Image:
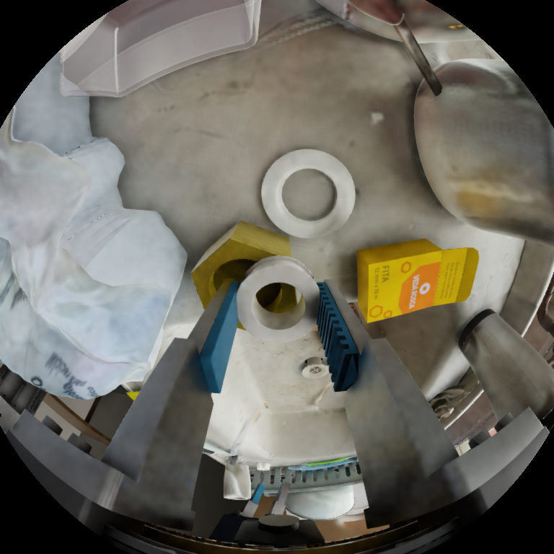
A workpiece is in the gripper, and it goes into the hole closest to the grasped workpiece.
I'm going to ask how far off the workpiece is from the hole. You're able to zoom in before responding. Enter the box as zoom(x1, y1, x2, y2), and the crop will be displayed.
zoom(160, 150, 410, 400)
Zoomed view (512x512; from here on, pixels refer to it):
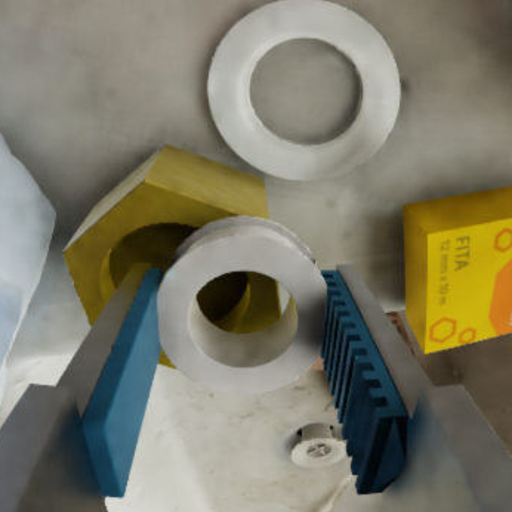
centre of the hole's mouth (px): (173, 292)
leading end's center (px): (242, 292)
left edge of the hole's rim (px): (99, 282)
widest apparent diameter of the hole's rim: 151 px
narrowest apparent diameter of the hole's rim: 124 px
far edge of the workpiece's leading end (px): (232, 358)
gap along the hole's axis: 4 mm
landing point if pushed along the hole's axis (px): (242, 282)
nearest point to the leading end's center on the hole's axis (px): (171, 301)

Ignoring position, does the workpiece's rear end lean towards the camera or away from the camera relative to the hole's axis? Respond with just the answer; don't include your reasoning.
towards

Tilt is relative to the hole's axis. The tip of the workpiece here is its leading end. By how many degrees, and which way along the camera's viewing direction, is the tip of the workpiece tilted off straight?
10.6° away from the camera

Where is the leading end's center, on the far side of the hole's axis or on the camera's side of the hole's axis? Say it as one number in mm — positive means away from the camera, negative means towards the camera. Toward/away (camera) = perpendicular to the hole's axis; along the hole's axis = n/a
-5

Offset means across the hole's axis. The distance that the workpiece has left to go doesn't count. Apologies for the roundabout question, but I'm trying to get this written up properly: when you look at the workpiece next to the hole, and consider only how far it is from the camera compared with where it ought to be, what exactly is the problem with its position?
It's too close to the camera
